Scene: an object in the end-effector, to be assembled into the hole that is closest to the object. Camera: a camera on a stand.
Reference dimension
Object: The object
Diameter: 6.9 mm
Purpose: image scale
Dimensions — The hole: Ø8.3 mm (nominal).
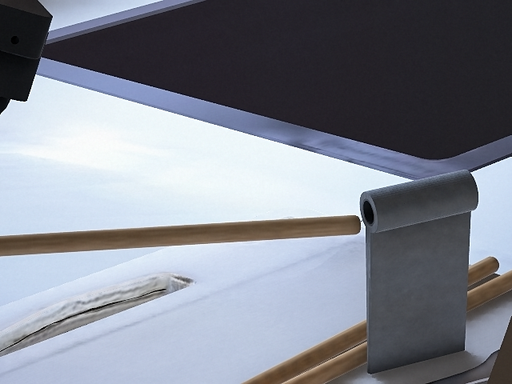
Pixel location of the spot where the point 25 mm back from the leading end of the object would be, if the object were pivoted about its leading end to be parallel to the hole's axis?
[292, 239]

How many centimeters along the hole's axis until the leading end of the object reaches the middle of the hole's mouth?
0.12 cm

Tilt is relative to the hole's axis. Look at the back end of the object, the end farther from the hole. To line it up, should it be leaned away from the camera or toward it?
Toward it

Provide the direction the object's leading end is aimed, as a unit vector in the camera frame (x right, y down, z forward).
[0.96, -0.05, 0.28]

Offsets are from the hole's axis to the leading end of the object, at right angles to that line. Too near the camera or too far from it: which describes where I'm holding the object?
Too far from it.

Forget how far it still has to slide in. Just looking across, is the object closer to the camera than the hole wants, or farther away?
farther away

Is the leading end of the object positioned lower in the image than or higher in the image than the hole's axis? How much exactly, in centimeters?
0.34 cm lower

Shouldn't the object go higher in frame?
Yes

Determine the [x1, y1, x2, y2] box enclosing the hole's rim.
[363, 200, 373, 224]

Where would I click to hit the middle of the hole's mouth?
[368, 212]

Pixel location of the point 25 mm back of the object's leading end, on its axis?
[290, 228]

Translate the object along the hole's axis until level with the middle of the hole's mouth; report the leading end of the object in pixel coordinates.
[361, 223]
